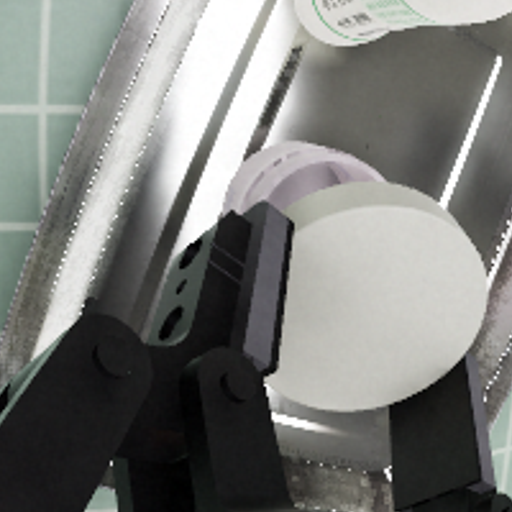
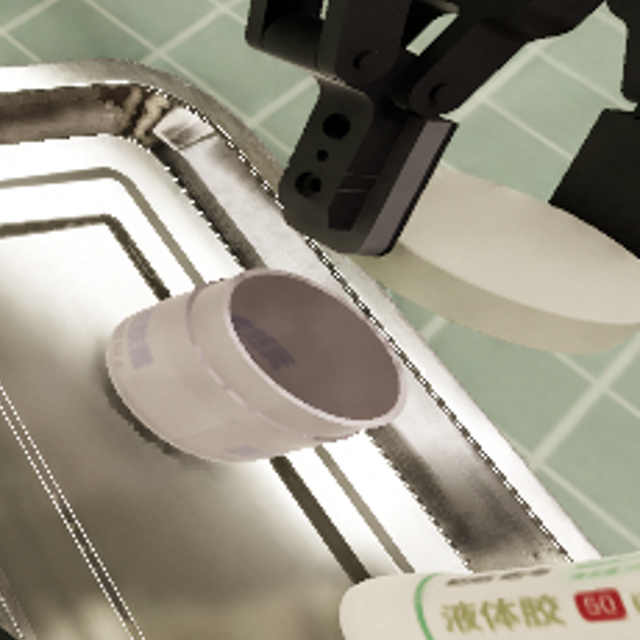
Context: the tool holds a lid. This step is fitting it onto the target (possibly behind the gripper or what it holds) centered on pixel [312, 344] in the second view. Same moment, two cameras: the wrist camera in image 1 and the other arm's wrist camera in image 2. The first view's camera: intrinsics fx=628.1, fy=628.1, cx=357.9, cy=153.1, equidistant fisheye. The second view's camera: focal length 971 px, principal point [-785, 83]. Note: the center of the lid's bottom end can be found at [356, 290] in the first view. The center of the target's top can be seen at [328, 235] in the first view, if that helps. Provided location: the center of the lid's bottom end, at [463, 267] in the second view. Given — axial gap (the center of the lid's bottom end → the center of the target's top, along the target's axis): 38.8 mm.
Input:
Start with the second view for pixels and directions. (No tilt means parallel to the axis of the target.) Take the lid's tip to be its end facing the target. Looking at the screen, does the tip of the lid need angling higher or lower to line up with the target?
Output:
Higher
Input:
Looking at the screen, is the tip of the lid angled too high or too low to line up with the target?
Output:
Too low
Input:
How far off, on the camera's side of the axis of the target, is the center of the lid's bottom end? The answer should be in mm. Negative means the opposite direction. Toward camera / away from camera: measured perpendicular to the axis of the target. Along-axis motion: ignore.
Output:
-5.6
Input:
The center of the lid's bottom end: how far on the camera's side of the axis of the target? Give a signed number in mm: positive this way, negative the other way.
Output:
-5.6
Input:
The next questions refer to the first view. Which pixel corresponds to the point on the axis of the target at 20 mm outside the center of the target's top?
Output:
[354, 251]
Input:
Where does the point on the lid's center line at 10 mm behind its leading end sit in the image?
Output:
[367, 317]
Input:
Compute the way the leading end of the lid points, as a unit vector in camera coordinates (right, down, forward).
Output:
[-0.21, -0.37, 0.90]
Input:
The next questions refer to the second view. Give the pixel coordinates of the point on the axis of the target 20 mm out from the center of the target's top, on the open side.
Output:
[387, 319]
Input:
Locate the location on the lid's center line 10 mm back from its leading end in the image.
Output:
[495, 239]
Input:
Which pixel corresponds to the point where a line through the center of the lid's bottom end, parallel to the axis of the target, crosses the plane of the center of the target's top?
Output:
[311, 320]
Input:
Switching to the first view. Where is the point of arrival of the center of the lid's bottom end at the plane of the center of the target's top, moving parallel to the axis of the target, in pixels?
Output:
[304, 250]
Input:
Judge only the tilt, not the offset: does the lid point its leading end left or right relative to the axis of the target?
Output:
Right
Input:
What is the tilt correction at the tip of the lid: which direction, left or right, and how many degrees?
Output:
Left, 8°
